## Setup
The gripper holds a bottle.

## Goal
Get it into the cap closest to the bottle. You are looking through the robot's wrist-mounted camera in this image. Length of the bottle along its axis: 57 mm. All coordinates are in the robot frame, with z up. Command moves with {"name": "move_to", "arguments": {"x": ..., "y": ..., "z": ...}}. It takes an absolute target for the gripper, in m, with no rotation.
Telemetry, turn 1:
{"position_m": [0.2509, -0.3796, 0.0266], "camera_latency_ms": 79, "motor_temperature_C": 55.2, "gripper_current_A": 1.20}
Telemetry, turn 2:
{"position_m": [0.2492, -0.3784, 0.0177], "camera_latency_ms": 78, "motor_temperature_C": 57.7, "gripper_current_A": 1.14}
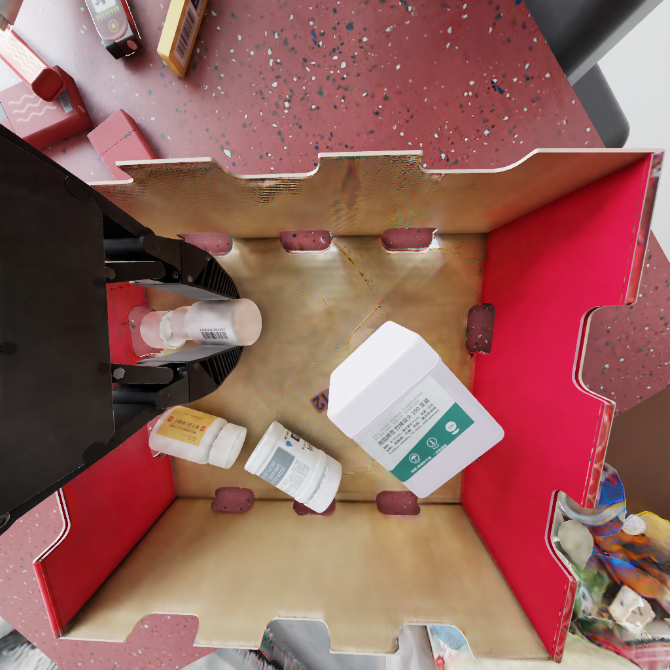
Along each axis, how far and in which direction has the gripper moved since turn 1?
[-0.0017, 0.0012, -0.0089]
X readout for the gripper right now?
0.2492 m
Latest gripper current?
1.14 A
